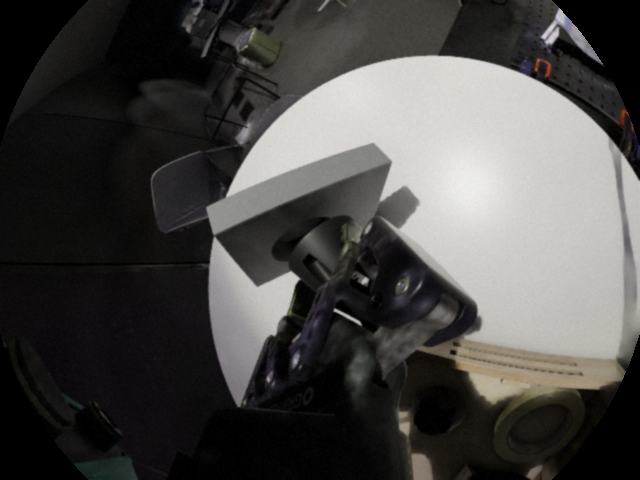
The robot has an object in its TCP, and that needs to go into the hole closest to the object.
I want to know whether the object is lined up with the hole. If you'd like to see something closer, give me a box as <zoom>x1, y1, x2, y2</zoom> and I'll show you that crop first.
<zoom>220, 110, 410, 300</zoom>
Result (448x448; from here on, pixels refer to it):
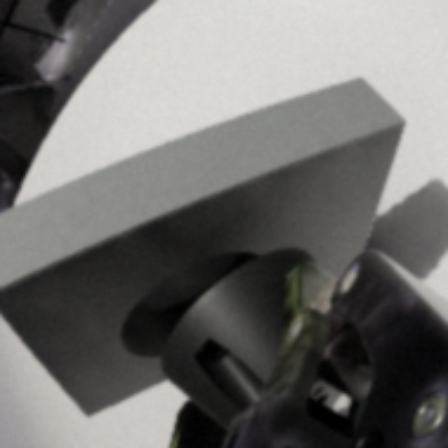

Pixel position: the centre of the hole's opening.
[198, 309]

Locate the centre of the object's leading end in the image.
[241, 320]

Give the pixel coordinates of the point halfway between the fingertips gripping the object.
[261, 347]

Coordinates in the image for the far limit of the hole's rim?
[216, 336]

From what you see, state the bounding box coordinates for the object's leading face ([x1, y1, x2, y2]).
[161, 248, 314, 382]

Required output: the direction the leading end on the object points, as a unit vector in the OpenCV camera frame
[-0.58, -0.69, 0.42]

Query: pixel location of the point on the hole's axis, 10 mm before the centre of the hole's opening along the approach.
[210, 329]

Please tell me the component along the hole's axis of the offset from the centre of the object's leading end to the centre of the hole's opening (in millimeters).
22.5 mm

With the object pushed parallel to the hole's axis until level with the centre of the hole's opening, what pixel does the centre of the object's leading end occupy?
[211, 269]

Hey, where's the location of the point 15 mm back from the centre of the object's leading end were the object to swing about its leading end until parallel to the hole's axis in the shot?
[263, 357]

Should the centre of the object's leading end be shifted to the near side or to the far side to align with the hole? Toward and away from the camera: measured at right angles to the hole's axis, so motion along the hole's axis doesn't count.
Far side

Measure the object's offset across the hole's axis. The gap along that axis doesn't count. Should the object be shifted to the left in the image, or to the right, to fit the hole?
It should be shifted to the left.

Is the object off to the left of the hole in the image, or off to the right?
It's off to the right.

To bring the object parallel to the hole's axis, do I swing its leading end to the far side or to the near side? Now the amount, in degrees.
Near side, 1 degree

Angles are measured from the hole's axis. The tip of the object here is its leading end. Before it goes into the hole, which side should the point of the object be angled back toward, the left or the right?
It should be angled back toward the right.

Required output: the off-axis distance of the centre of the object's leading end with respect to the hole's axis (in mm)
25.0 mm
